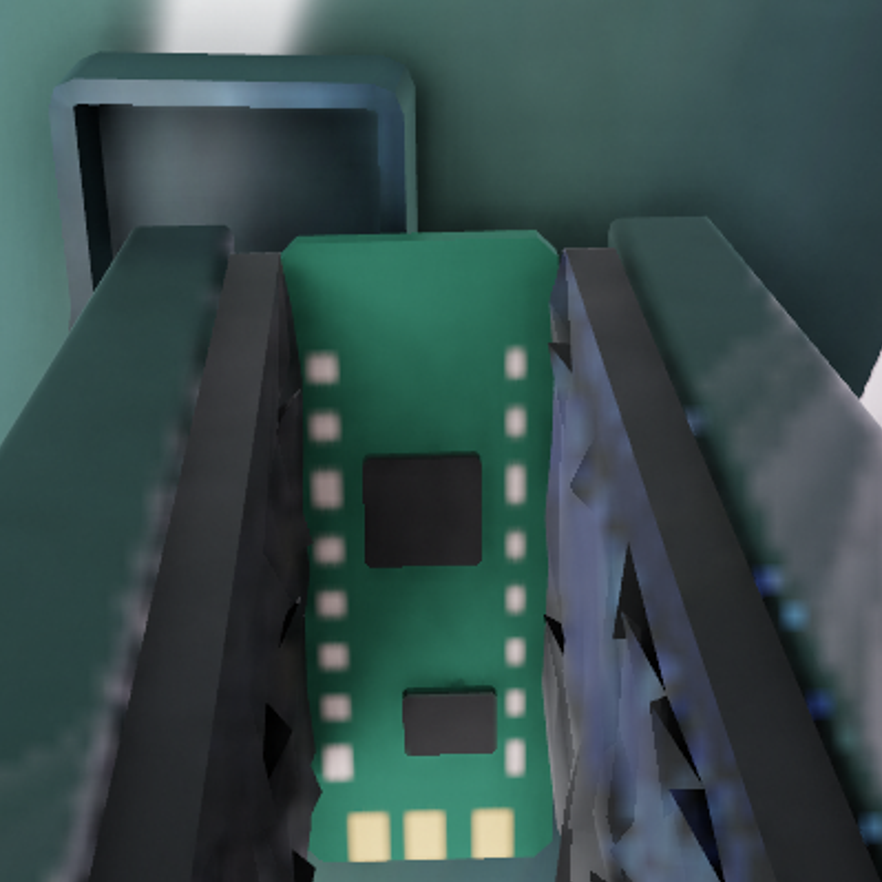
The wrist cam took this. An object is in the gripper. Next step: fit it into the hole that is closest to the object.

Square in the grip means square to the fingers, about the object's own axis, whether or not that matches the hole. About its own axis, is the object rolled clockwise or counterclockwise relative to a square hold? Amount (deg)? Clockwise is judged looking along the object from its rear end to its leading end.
0°
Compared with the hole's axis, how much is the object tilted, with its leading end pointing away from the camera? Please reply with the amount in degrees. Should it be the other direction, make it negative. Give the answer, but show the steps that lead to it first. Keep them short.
Leading end at (422, 558)
10 mm back along its center line: (430, 675)
If it were straight, that would be at (390, 699)
The difference has a component of 32.0 px toward the camera
At about 21.6 px/mm, that's 32.0 / 21.6 = 1.5 mm
Its rear end leans asin(1.5 / 10) = 9° that way, so its leading end points away from the camera
Answer: 9
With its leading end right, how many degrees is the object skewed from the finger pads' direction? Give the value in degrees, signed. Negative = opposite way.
0
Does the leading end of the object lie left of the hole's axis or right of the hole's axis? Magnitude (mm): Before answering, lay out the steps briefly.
Leading end at (422, 558), hole at (246, 432)
Gap along the axis ≈ 6.8 mm
Pushed straight in, it lands at (440, 480)
Its miss has a component of 199.3 px right
Scale that way ≈ 21.95 px/mm
Offset = 199.3 / 21.95 = 9.1 mm
Answer: right, 9.1 mm
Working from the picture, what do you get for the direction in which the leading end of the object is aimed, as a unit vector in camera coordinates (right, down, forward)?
[-0.01, -0.38, 0.93]
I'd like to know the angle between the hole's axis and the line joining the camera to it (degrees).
31°
